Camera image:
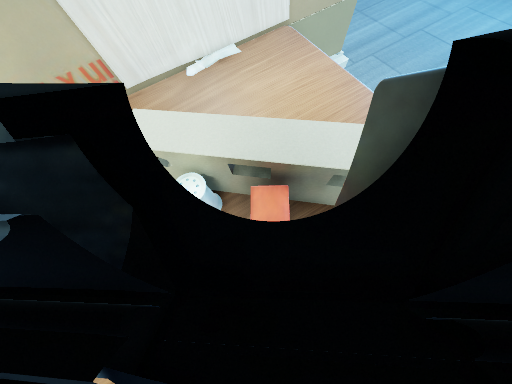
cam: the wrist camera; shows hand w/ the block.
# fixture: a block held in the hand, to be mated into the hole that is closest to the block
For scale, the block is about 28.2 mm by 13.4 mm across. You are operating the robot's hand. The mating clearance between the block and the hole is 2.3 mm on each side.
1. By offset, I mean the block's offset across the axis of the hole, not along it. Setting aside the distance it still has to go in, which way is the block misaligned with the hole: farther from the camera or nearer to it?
Farther
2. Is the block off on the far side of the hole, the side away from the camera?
Yes
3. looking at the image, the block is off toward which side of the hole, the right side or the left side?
the right side
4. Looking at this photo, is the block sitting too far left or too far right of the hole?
It's sitting too far right.
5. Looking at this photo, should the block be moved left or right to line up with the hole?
It should be moved left.
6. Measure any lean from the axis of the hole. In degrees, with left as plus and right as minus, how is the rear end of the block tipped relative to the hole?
-10°
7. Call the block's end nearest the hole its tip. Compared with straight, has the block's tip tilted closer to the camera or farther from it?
Closer to the camera.
